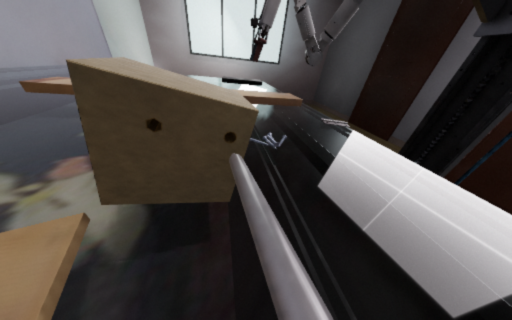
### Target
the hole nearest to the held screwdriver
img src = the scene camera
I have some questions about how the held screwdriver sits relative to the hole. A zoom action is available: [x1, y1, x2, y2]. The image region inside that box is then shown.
[160, 100, 290, 230]
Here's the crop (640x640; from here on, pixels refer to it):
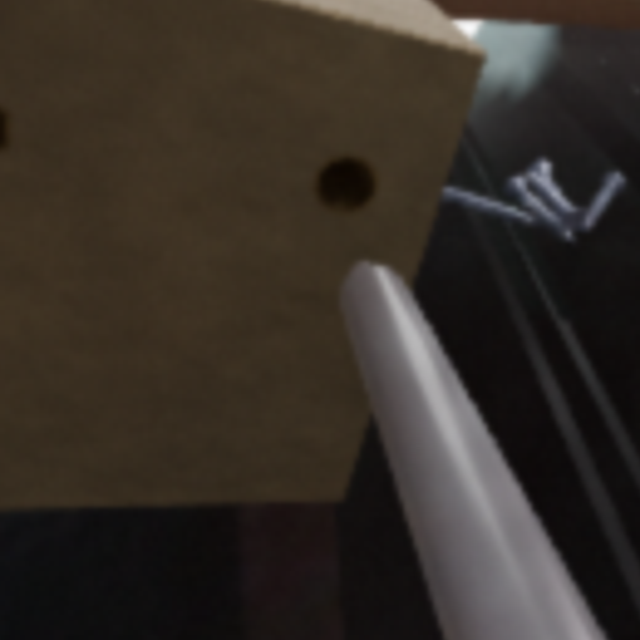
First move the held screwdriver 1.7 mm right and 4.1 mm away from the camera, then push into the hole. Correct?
Not yet. Swing the held screwdriver's tail end 13° away from the camera, pivoting on its leading end. Then make that move, and guide it straight in.
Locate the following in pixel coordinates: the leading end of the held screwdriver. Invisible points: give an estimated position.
(362, 272)
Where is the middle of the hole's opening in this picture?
(346, 185)
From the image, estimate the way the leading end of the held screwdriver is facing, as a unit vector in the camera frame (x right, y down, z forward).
[-0.27, -0.35, 0.89]
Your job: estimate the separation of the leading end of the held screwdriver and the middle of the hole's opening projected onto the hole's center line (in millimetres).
23.4 mm
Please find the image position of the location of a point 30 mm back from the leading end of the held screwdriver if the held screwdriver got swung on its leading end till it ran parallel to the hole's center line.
(477, 575)
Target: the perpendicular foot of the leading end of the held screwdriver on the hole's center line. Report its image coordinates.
(395, 301)
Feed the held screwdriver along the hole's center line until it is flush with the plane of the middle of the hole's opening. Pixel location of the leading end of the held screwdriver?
(319, 158)
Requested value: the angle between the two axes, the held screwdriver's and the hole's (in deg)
13°
